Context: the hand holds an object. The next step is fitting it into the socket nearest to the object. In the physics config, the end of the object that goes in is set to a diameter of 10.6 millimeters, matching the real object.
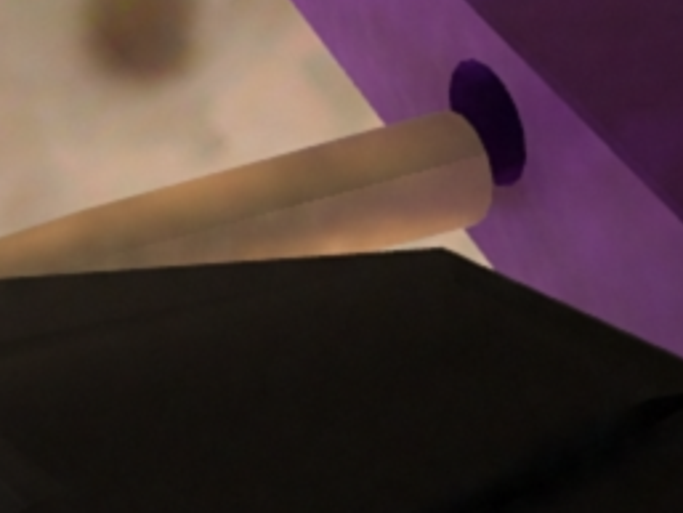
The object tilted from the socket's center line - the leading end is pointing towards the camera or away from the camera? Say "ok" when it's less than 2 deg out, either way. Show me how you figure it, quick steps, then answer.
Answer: If it were straight, the object would be seen about 68° from end-on
It's seen about 63° from end-on
Its back end leans 68 - 63 = 5° towards the camera, so its leading end points away from the camera
Answer: away
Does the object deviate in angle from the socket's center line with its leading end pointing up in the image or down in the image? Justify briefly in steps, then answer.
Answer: Leading end at [455, 167]
30 mm back along its center line: [125, 257]
If it were straight, that would be at [128, 275]
The difference has a component of 18.7 px up in the image
At about 10.59 px/mm, that's 18.7 / 10.59 = 1.8 mm
Its back end leans asin(1.8 / 30) = 3° that way, so its leading end points down in the image
Answer: down
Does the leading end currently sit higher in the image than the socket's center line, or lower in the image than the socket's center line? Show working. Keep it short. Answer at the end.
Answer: Leading end at [455, 167], socket at [485, 123]
Gap along the axis ≈ 3.4 mm
Pushed straight in, it lands at [495, 154]
Its miss has a component of 32.8 px down in the image
Scale that way ≈ 11.26 px/mm
Offset = 32.8 / 11.26 = 2.9 mm
Answer: lower
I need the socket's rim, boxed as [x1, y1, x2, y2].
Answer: [449, 58, 525, 186]
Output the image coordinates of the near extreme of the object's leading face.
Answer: [488, 158]
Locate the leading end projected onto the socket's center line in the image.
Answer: [445, 137]
